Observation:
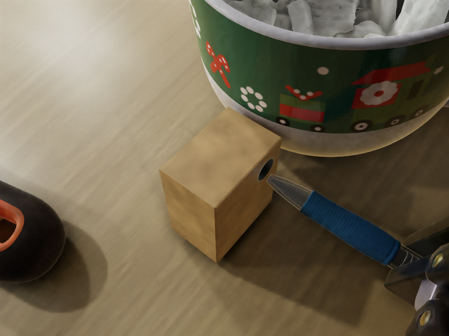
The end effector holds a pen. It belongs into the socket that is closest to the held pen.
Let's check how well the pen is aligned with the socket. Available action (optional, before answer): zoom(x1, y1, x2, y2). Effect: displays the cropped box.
zoom(240, 140, 340, 240)
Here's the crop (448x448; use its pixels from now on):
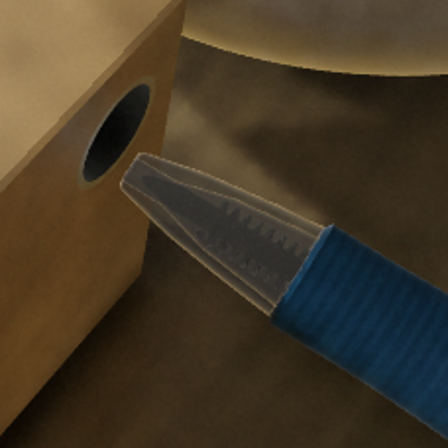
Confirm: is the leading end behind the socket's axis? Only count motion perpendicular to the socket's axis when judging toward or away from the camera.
Yes
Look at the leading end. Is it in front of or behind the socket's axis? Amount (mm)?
3 mm behind
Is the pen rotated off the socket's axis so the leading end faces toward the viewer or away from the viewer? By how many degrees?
12 deg toward
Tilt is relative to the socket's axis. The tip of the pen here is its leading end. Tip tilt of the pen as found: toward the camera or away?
As found, the tip is tilted 12° toward the camera.
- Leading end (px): (129, 168)
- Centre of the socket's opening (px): (116, 133)
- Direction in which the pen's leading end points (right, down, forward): [-0.83, -0.53, 0.17]
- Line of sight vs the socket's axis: 73 deg
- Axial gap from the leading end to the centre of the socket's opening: 2 mm
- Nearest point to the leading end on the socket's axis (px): (132, 142)
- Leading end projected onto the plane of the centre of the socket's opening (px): (113, 159)
